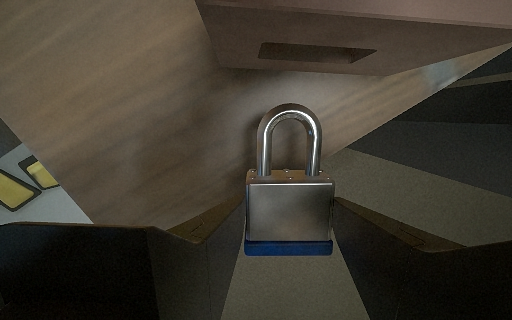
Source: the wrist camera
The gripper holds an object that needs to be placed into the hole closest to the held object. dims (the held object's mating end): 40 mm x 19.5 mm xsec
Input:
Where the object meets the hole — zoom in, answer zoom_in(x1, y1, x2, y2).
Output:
zoom_in(150, 10, 460, 320)
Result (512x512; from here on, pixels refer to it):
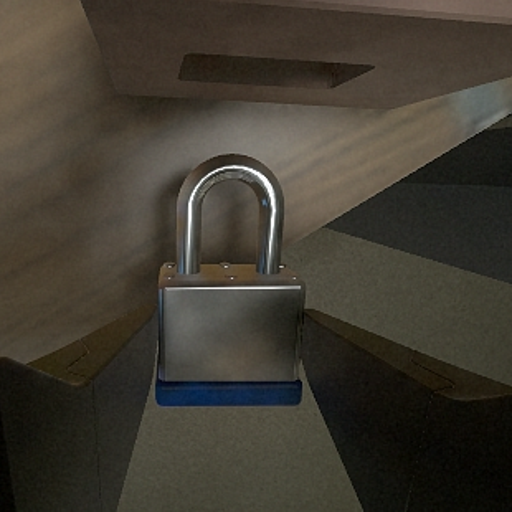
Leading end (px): x=232, y=153
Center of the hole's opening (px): x=267, y=73
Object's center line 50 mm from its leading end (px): x=226, y=325
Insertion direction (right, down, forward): [0.04, -0.98, -0.20]
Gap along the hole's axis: 18.1 mm
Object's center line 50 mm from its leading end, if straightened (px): x=220, y=326
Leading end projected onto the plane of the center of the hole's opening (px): x=237, y=81
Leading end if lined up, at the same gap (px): x=260, y=152
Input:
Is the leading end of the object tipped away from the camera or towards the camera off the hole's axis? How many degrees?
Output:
Towards, 1°
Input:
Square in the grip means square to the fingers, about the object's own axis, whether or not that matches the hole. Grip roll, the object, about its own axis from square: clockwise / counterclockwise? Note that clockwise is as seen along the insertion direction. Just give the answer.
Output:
Clockwise
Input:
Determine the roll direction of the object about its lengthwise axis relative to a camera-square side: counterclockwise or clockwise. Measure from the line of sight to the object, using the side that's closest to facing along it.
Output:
Clockwise
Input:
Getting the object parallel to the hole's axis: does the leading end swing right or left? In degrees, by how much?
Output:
Right, 2°
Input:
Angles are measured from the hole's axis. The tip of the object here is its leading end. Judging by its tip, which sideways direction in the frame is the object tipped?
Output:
Left
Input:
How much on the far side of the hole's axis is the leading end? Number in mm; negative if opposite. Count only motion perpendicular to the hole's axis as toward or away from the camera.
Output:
6.5
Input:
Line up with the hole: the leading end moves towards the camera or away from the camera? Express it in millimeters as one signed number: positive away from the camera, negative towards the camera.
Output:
-6.5
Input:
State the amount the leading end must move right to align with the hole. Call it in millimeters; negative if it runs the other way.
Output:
7.2
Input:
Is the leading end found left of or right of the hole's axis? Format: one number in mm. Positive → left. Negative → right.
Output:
7.2
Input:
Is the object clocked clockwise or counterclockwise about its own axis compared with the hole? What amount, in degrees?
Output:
Counterclockwise, 4°
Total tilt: 2°
